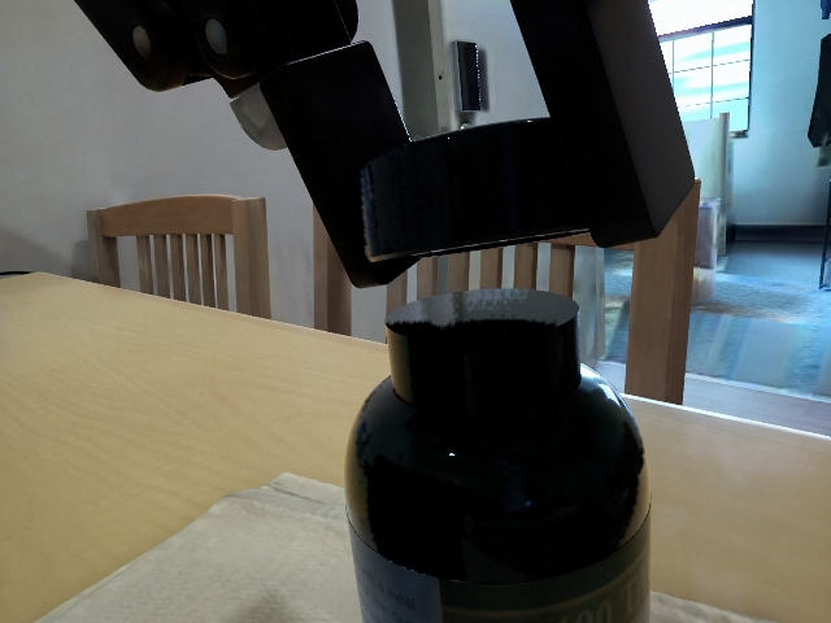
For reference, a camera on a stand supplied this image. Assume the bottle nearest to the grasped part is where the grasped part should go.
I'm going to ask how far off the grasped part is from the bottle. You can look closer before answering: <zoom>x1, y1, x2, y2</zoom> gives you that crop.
<zoom>210, 30, 660, 480</zoom>
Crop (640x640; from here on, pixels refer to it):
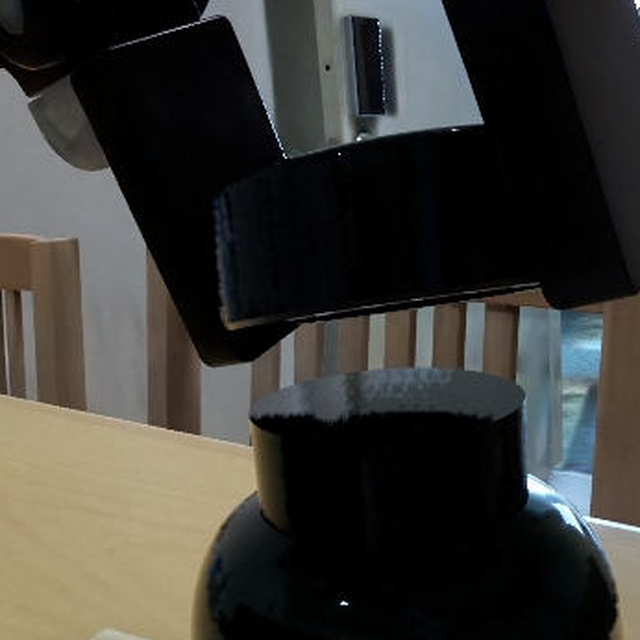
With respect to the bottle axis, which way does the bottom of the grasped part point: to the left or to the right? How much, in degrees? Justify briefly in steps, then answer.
Bottom at (407, 306)
10 mm back along its center line: (394, 213)
If it were straight, that would be at (400, 211)
The difference has a component of 5.9 px to the left
At about 9.59 px/mm, that's 5.9 / 9.59 = 0.6 mm
Its rear end leans asin(0.6 / 10) = 3° that way, so its bottom points to the right
Final answer: 3° right
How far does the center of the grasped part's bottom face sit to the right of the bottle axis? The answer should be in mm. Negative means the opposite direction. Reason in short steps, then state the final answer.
Bottom at (407, 306), bottle at (383, 399)
Gap along the axis ≈ 10.3 mm
Pushed straight on, it lands at (413, 398)
Its miss has a component of 29.5 px to the right
Scale that way ≈ 9.09 px/mm
Offset = 29.5 / 9.09 = 3.2 mm
Final answer: 3.2
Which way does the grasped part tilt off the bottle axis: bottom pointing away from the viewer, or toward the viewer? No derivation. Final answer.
toward
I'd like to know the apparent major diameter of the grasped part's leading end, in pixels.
383
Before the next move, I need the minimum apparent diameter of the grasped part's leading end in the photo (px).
11
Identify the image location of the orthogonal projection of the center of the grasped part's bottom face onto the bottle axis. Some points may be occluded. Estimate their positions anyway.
(376, 307)
